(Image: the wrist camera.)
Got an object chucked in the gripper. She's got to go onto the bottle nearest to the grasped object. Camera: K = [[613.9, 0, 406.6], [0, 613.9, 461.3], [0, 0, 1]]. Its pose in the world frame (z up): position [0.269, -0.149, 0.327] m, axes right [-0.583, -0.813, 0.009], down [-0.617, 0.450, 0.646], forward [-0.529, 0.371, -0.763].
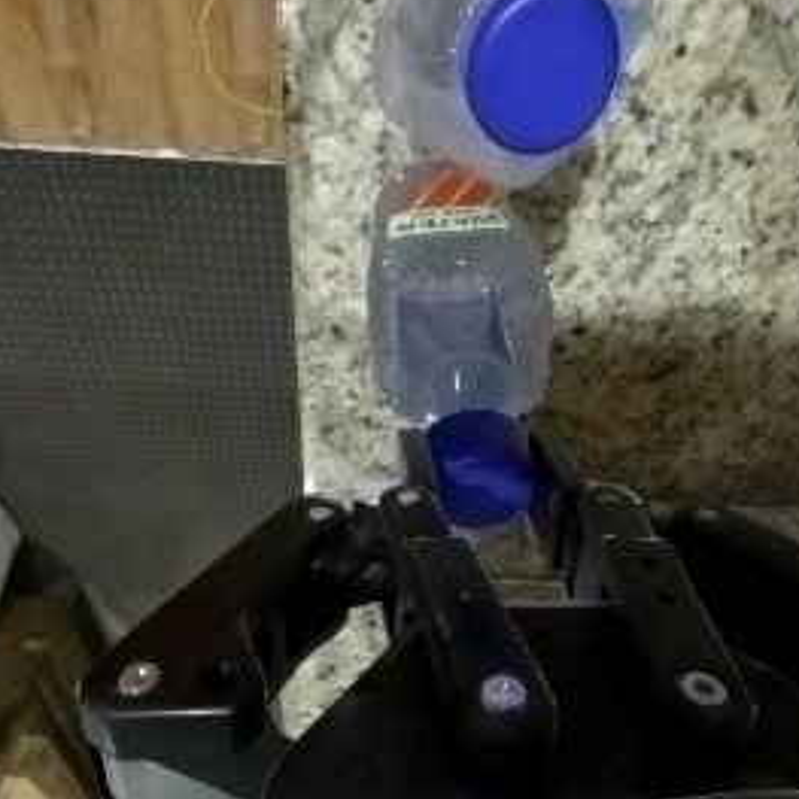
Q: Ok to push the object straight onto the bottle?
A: No. Tilt the object's rear end 4° nearer to the camera, pivoting on its leading end. Shift the object 2 mm to the right. Then push it straight on.
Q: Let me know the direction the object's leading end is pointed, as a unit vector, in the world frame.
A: [0.07, -0.01, -1.00]
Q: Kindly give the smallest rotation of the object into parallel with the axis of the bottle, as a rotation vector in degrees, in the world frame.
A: [1, 4, 0]
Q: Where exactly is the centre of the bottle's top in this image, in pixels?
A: [475, 424]
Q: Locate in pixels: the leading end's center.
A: [471, 450]
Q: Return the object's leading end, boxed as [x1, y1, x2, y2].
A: [417, 408, 526, 488]
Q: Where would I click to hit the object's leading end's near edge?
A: [465, 408]
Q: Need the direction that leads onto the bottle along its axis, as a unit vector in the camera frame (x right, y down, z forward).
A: [-0.01, -0.65, 0.76]
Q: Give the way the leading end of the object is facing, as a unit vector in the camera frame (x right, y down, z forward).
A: [-0.04, -0.69, 0.72]
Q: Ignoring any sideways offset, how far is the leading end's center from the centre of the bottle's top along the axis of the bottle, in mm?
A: 12 mm
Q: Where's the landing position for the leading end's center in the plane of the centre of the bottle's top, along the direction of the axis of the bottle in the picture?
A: [468, 425]
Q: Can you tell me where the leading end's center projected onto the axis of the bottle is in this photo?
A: [478, 449]
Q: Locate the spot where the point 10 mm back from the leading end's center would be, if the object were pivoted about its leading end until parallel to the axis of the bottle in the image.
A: [475, 473]
